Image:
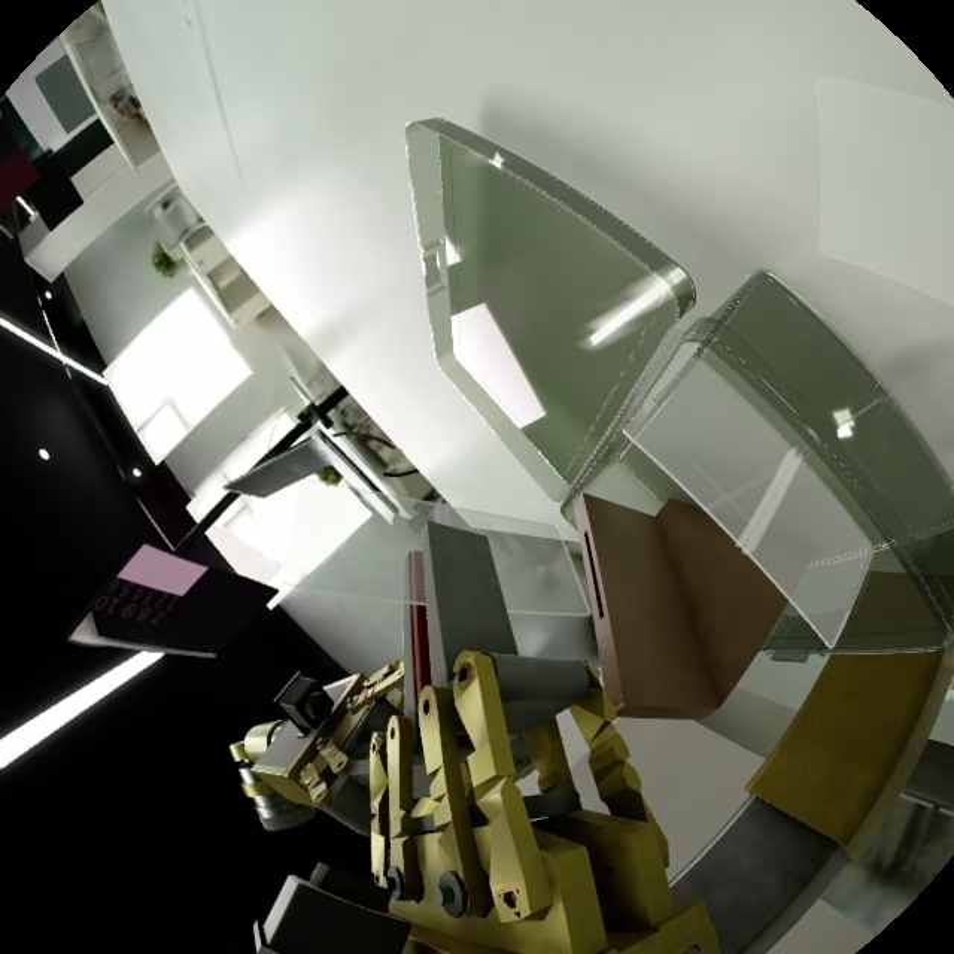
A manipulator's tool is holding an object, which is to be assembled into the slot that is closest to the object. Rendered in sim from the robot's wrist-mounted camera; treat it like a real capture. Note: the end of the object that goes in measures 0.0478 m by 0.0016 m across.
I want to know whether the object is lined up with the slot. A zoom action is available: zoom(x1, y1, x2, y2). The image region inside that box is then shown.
zoom(280, 330, 740, 790)
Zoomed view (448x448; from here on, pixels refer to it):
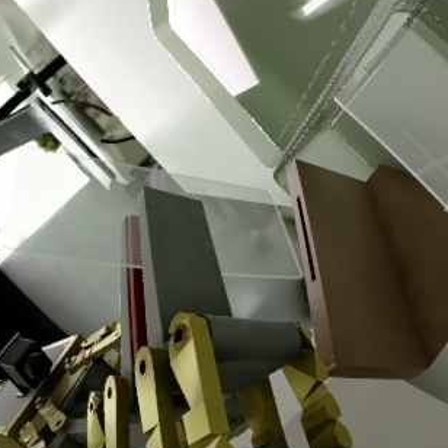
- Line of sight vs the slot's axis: 62°
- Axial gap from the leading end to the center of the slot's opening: 8.8 mm
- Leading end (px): (285, 231)

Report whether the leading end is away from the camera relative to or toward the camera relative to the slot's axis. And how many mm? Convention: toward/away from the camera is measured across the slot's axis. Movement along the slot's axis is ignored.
Away, 2.2 mm

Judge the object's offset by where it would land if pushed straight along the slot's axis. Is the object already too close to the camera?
No
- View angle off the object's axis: 54°

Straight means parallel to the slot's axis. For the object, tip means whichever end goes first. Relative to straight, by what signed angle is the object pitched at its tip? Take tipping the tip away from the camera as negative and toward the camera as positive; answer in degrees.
-12°

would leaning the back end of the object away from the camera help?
yes
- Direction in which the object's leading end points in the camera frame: [0.91, 0.20, 0.36]
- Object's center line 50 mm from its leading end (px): (177, 217)
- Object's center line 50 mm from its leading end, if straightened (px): (174, 200)
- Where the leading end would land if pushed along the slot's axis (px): (303, 235)
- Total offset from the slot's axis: 2.3 mm
